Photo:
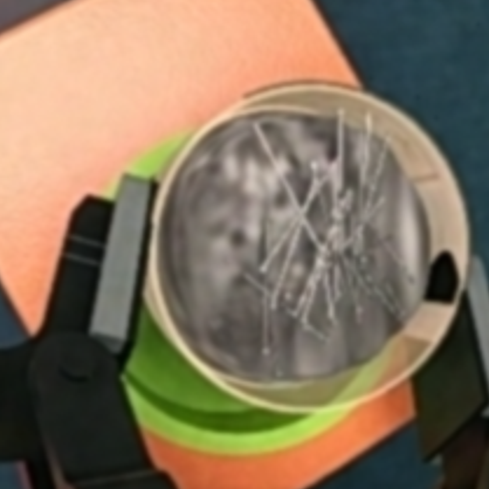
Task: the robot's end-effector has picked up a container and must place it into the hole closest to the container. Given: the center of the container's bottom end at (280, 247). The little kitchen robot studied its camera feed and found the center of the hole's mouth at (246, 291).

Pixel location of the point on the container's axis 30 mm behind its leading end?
(329, 249)

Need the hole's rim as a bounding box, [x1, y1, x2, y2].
[95, 144, 387, 433]

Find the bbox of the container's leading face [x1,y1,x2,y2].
[135, 106, 412, 387]

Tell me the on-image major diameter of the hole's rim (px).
294 px

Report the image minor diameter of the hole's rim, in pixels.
286 px

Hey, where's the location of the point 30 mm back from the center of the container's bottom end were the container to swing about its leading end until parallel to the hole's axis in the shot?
(324, 252)

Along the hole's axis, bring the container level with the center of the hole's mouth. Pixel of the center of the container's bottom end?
(275, 246)

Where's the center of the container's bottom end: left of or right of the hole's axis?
right

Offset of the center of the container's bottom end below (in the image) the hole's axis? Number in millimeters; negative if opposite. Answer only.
-9.3

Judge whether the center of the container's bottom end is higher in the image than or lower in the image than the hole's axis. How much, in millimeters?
higher, 9.3 mm

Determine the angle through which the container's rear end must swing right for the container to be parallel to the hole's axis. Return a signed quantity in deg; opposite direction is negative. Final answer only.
-1.8

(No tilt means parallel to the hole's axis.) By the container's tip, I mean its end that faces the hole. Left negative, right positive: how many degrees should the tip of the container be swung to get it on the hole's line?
1.8°
